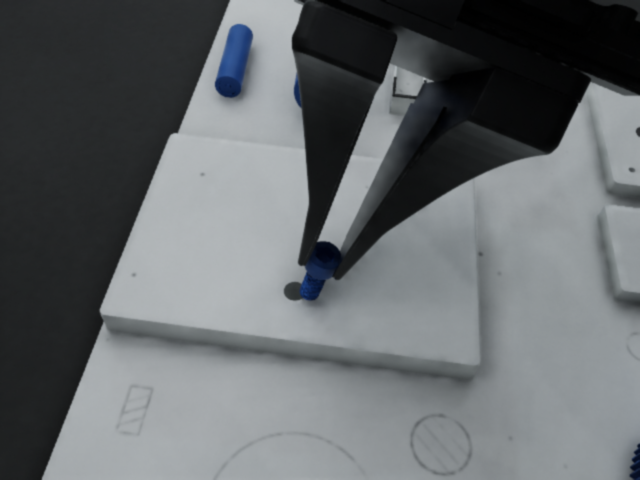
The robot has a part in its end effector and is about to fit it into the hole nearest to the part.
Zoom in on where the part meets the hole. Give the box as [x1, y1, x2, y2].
[250, 220, 350, 320]
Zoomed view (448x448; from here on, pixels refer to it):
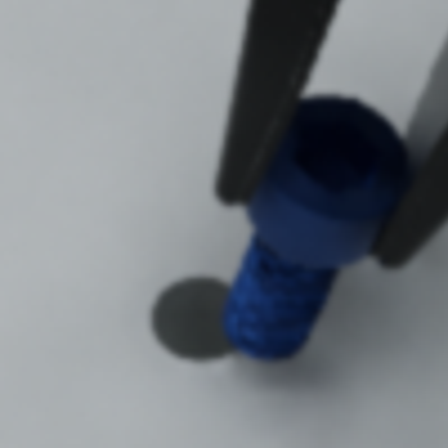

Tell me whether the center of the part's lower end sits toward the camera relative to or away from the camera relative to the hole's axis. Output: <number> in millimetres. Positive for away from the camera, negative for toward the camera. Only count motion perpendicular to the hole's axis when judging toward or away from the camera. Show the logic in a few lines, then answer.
Bottom at (265, 325), hole at (201, 318)
Gap along the axis ≈ 2.6 mm
Pushed straight in, it lands at (264, 341)
Its miss has a component of 20.5 px toward the camera
Scale that way ≈ 9.25 px/mm
Offset = 20.5 / 9.25 = 2.2 mm
Answer: -2.2

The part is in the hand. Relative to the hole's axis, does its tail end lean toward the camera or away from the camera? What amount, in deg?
Toward, 2°

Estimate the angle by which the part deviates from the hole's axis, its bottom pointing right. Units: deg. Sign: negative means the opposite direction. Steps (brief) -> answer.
Bottom at (265, 325)
20 mm back along its center line: (315, 208)
If it were straight, that would be at (272, 197)
The difference has a component of 42.9 px right
At about 11.79 px/mm, that's 42.9 / 11.79 = 3.6 mm
Its tail end leans asin(3.6 / 20) = 10° that way, so its bottom points left
Answer: -10
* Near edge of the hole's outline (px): (199, 360)
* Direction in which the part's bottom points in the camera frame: [-0.23, 0.56, 0.79]
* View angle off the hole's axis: 33°
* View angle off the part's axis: 33°
